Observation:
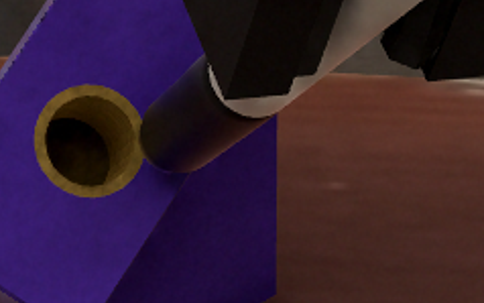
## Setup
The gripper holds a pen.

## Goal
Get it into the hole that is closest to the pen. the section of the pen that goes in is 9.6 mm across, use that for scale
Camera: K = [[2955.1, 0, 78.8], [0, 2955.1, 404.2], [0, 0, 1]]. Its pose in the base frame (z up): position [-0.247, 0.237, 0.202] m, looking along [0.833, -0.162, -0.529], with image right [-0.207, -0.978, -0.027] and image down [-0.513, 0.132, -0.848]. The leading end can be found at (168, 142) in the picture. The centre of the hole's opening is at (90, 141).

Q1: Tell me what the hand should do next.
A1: Swing the pen's back end 7.2° to the left and 7.0° toward the bottom of the picture, pivoting on its leading end. Shift the pen 8.8 mm to the left. Then guide it straight in.
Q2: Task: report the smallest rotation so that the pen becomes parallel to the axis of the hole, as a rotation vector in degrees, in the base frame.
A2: [-5, -6, -7]
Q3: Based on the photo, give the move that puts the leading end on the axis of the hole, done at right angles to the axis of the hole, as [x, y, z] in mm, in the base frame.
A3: [0.8, 8.7, 1.2]
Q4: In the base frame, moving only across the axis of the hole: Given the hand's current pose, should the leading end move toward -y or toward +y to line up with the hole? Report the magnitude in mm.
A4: +y, 8.7 mm
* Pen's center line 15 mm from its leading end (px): (209, 108)
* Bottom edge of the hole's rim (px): (90, 186)
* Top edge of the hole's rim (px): (90, 95)
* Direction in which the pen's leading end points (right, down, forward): [-0.28, 0.17, 0.95]
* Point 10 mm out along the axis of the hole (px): (104, 128)
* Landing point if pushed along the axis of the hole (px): (165, 144)
